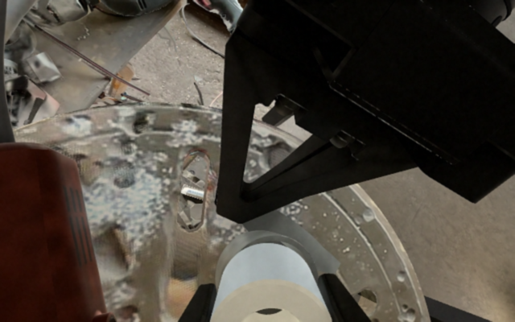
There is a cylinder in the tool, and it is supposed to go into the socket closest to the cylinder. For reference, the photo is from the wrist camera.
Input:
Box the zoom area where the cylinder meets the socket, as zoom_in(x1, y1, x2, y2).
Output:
zoom_in(180, 142, 360, 322)
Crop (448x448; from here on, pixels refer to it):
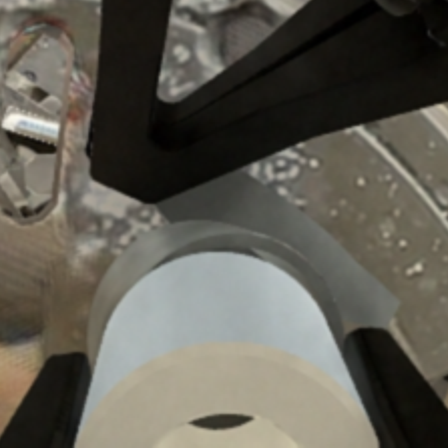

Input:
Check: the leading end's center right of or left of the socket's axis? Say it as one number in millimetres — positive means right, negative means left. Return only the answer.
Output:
-4.4

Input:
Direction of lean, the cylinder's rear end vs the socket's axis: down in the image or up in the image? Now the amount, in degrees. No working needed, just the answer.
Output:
down, 11 deg

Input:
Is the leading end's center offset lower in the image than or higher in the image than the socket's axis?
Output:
higher

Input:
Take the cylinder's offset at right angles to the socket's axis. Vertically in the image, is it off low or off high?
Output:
High

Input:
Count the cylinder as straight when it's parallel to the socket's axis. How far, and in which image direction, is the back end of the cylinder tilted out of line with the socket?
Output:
15° to the left

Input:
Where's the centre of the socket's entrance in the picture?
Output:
(232, 360)

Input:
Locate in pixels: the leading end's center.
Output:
(217, 362)

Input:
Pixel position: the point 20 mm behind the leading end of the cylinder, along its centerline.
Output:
(223, 439)

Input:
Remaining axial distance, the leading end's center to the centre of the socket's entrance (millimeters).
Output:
6.0 mm

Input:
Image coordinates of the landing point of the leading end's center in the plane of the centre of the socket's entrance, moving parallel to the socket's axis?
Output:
(205, 352)

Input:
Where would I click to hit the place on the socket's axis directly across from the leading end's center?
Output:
(245, 371)

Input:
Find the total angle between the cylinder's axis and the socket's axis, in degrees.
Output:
18 deg
